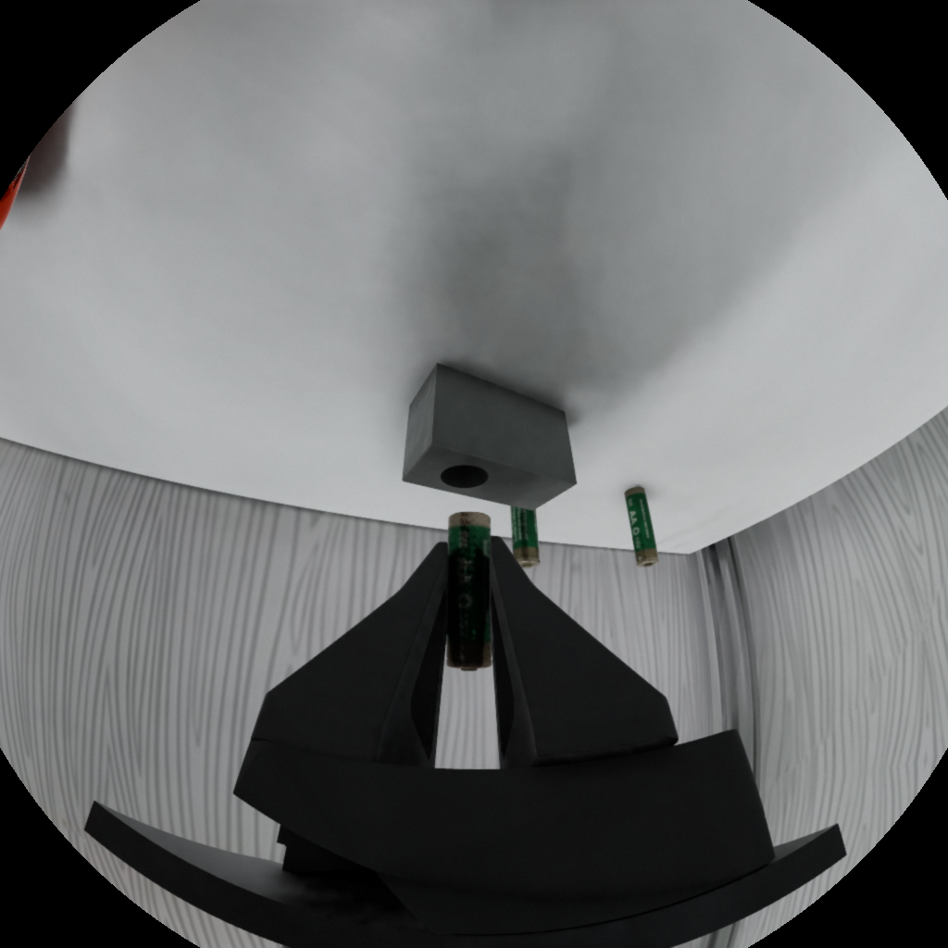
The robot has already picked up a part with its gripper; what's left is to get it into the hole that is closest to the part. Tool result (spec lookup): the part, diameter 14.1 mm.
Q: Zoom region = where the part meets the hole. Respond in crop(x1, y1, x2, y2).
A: crop(300, 410, 630, 740)
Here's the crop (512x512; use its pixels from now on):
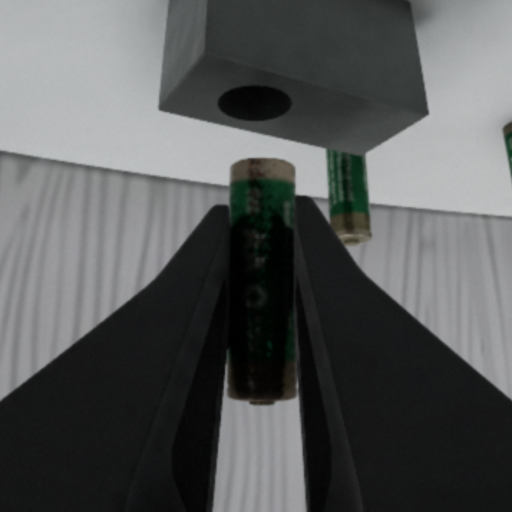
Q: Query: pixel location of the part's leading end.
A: (262, 164)
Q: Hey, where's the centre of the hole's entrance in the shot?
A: (254, 104)
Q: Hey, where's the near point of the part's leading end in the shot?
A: (262, 154)
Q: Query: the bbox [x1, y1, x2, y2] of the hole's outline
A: [217, 85, 291, 121]
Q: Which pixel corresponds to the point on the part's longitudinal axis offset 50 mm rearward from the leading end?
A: (262, 402)
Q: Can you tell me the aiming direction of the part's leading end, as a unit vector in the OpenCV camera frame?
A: [0.00, -0.92, 0.39]
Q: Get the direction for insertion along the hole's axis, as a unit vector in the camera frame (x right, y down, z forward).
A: [-0.01, -0.88, 0.48]
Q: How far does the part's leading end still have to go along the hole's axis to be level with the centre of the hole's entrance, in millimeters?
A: 16 mm
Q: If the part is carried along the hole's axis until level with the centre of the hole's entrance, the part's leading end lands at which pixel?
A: (262, 99)
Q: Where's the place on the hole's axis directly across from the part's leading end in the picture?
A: (254, 168)
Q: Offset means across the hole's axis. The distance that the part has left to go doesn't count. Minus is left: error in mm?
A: 2 mm
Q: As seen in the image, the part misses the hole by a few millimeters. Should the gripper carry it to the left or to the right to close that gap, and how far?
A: To the left, 2 mm
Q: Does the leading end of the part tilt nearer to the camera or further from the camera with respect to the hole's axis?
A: nearer
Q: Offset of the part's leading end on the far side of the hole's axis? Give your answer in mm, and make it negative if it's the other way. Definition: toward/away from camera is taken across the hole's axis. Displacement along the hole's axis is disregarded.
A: -2
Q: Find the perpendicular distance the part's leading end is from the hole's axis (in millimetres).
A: 3 mm
